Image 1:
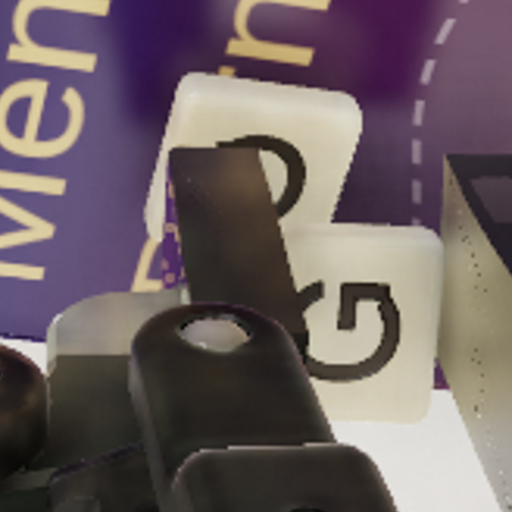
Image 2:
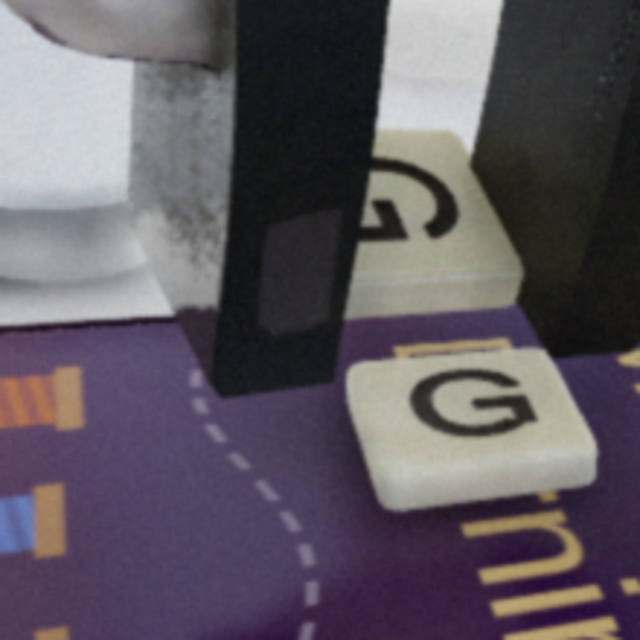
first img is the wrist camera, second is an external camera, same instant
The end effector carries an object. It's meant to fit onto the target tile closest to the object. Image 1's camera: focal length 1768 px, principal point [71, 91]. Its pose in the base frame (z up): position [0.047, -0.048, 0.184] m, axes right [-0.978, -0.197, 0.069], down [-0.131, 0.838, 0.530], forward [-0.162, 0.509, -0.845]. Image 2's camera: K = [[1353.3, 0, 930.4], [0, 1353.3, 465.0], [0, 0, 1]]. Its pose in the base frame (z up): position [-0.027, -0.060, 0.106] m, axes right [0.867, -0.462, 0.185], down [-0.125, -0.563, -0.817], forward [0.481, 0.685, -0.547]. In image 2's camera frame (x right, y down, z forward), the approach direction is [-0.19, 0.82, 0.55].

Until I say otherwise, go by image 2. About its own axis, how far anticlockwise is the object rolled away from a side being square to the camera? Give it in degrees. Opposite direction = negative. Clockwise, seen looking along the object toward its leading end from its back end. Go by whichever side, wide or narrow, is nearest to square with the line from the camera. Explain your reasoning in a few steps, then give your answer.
Across its leading end, its midline runs from [259, 240] to [486, 232]
Square to the camera, that would run from [257, 208] to [492, 262]
So it's rolled about 24° anticlockwise
Answer: 24
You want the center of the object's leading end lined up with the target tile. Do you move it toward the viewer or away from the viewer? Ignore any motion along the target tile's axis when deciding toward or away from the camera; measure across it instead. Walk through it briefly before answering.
Image 2: leading end at [378, 236], target tile at [470, 402]
Image 1: leading end at [334, 315], target tile at [255, 181]
Let g be the gap along the axis, d the offset away from image 2's camera, and s the offset to the right in image 2
s ≈ -7.5 mm
In image 2 it looks 14.3 mm out along the axis: 0.84 g + 0.54 d + 0.02 s = 14.3
In image 1 it looks 4.0 mm across the axis (right is positive): -0.61 d - 0.79 s = 4.0
Solving: g = 15.2 mm, d = 3.2 mm
Answer: toward
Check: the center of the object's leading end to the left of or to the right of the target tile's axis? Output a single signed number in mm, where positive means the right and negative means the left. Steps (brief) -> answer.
Leading end at [378, 236], target tile at [470, 402]
Gap along the axis ≈ 15.2 mm
Pushed straight on, it lands at [384, 384]
Its miss has a component of 85.9 px to the left
Scale that way ≈ 11.44 px/mm
Offset = 85.9 / 11.44 = 7.5 mm
Answer: -7.5
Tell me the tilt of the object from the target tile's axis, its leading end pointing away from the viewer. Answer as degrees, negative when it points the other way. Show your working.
If it were straight, the object would be seen about 64° from end-on
It's seen about 48° from end-on
Its back end leans 64 - 48 = 16° toward the viewer, so its leading end points away from the viewer
Answer: 16
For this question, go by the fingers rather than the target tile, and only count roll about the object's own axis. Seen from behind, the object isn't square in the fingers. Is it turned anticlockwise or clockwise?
clockwise
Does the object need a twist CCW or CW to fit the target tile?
It needs an 8° twist CW.
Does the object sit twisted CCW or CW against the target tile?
It sits twisted 8° CCW.
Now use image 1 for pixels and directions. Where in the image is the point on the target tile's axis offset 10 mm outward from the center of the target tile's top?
[270, 239]
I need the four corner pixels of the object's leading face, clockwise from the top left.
[244, 217], [440, 226], [421, 410], [230, 402]
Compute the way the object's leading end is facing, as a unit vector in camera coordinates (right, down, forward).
[-0.01, -0.24, 0.97]
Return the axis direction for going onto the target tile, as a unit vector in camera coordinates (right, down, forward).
[-0.07, -0.53, 0.85]
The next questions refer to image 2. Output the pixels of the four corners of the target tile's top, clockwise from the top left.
[341, 358], [547, 341], [603, 447], [379, 474]
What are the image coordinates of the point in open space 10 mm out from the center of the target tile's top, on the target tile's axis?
[470, 308]
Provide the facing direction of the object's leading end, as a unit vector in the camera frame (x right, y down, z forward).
[-0.42, 0.62, 0.66]
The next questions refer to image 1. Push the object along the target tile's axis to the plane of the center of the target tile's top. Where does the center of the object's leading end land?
[306, 223]
